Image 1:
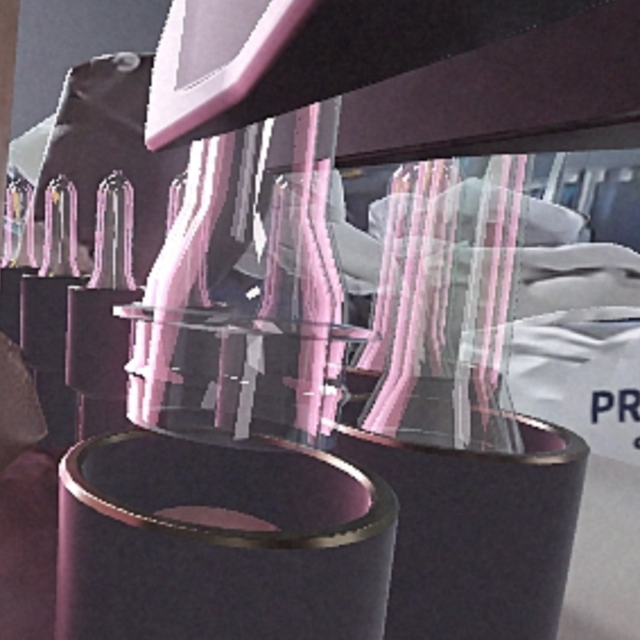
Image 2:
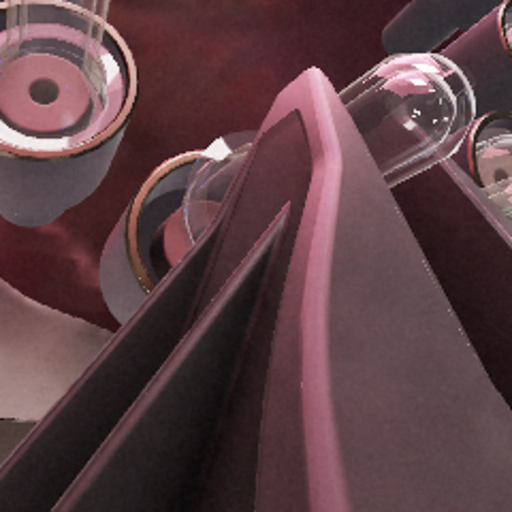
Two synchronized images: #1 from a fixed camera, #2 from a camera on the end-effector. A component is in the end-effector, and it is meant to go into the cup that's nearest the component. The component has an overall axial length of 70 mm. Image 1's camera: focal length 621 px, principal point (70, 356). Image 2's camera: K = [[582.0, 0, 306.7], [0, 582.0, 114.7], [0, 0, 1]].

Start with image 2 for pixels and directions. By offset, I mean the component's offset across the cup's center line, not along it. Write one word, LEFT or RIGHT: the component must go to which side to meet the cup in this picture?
LEFT

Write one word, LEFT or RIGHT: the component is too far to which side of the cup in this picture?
RIGHT

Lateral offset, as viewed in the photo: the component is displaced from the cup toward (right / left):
Right

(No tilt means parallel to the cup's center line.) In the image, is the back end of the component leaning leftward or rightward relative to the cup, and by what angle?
Rightward, 5.2°

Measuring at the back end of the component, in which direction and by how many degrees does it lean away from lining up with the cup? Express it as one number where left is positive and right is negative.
-5.2°

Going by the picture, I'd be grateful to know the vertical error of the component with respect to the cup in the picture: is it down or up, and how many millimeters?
Up, 2 mm
